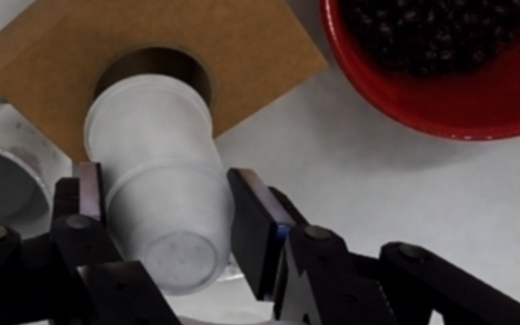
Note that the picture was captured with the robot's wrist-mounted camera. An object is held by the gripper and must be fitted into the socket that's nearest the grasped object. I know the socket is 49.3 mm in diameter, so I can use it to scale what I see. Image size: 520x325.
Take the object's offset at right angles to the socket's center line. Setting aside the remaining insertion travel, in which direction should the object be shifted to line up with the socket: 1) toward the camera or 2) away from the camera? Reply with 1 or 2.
2
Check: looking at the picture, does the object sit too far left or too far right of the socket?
Too far left
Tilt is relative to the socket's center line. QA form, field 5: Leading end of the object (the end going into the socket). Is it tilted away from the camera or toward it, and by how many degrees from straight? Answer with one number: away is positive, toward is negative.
7°
